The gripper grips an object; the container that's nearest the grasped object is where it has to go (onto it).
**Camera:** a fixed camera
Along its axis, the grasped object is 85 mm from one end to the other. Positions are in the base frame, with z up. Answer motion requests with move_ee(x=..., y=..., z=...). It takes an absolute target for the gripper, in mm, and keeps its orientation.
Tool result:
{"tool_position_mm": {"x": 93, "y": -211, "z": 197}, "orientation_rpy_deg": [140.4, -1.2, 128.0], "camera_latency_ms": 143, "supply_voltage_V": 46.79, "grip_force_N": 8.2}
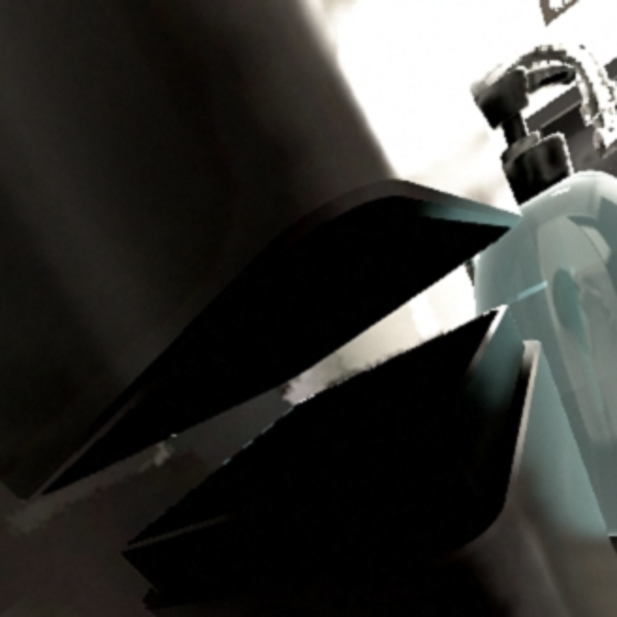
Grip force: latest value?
8.2 N

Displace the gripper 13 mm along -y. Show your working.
Now at {"x": 93, "y": -211, "z": 197}
Move by {"x": 0, "y": -13, "z": 0}
x: 93 + 0 = 93
y: -211 - 13 = -224
z: 197 + 0 = 197
So: move_ee(x=93, y=-224, z=197)
